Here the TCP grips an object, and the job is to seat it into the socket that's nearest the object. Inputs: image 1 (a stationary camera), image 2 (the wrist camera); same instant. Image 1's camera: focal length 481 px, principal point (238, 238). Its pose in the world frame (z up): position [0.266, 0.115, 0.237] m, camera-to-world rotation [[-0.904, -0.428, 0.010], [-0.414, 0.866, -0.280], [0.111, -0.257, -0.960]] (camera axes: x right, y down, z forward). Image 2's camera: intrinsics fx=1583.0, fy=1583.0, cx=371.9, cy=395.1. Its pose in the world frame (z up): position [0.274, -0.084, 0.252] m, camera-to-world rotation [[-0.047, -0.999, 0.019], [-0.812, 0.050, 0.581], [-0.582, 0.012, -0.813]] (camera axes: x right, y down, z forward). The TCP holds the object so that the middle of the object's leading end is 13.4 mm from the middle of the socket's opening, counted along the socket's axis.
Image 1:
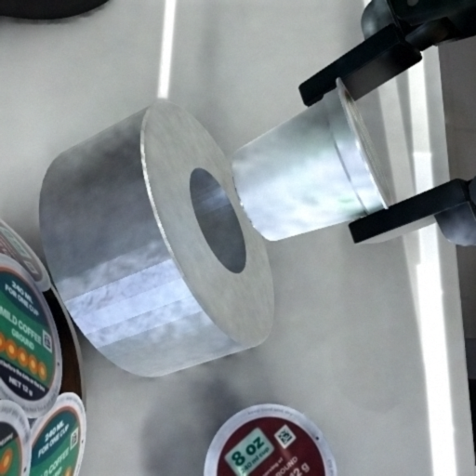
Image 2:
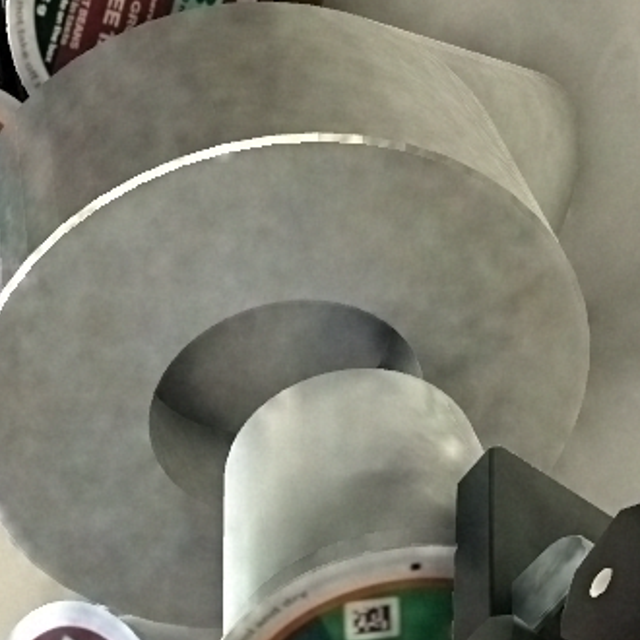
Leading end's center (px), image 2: (349, 461)
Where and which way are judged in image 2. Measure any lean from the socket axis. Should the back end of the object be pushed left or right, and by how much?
Right, 3°
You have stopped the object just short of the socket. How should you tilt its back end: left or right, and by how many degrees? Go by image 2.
Right, 3°
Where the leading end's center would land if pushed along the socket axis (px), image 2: (331, 402)
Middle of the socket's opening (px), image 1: (220, 220)
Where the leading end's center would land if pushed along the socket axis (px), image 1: (221, 210)
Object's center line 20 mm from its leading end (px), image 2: (371, 558)
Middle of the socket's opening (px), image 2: (288, 413)
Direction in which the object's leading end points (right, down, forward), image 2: [-0.16, -0.62, 0.77]
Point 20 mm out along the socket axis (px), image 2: (313, 504)
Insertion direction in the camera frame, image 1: [-0.88, 0.35, 0.32]
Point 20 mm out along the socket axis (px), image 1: (268, 199)
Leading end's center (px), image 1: (252, 196)
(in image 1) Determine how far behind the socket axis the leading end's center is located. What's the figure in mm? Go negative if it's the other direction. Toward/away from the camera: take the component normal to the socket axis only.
5.8
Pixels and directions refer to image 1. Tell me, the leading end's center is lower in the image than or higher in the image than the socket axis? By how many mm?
3.1 mm higher
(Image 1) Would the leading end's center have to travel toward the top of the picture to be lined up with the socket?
No
